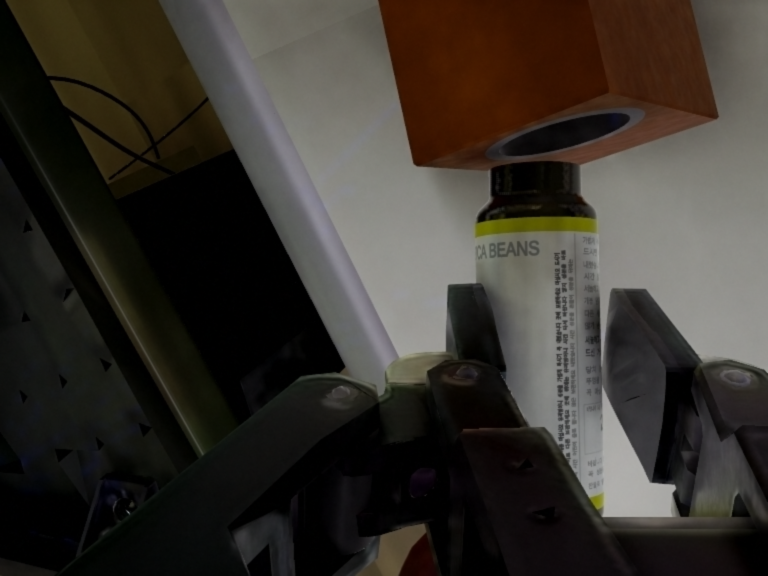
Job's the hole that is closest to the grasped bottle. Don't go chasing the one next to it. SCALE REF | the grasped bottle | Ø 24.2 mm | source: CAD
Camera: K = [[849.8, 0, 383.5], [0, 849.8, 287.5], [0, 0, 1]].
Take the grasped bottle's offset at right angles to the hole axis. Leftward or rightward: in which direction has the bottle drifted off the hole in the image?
Leftward

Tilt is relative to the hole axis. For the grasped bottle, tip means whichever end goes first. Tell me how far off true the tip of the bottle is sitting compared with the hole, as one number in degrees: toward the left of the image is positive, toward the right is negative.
-11°

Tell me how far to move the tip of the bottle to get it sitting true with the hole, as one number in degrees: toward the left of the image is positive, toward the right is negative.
11°
